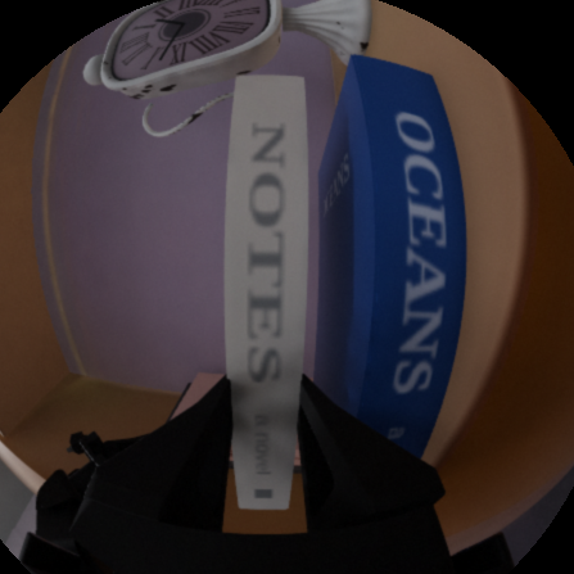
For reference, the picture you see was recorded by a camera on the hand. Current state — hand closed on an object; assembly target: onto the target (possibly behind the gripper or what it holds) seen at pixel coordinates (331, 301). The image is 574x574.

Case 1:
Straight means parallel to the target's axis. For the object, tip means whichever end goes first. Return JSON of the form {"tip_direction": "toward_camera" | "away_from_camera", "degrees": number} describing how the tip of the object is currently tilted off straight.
{"tip_direction": "away_from_camera", "degrees": 5}
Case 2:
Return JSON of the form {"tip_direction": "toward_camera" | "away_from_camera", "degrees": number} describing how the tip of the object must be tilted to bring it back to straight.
{"tip_direction": "toward_camera", "degrees": 5}
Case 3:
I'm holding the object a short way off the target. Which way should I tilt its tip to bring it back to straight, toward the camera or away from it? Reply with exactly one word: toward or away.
toward
